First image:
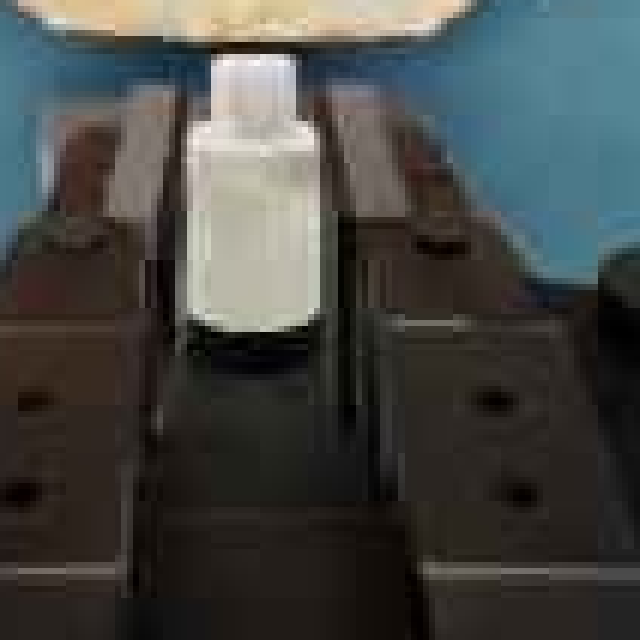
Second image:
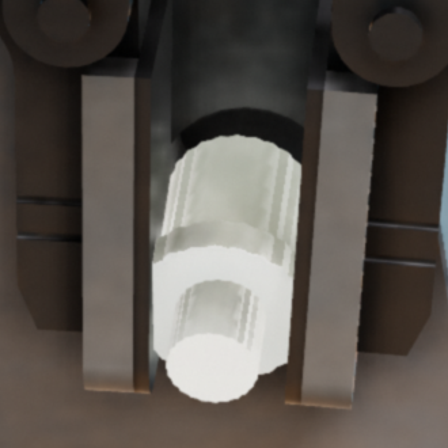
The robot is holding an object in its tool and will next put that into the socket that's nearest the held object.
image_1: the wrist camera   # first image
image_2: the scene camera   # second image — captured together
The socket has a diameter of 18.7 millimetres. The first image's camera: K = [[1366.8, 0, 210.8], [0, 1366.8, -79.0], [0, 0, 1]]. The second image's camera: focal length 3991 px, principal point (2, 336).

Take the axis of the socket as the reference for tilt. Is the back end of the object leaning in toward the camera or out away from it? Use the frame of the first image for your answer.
away
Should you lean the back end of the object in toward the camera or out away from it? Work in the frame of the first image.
toward
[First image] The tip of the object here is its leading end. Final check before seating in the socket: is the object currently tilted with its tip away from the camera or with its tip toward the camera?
It is tilted with its tip 13° toward the camera.
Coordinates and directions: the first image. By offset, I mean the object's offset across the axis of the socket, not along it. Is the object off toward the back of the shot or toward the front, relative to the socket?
Toward the front
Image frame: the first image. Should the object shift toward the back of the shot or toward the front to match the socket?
Toward the back
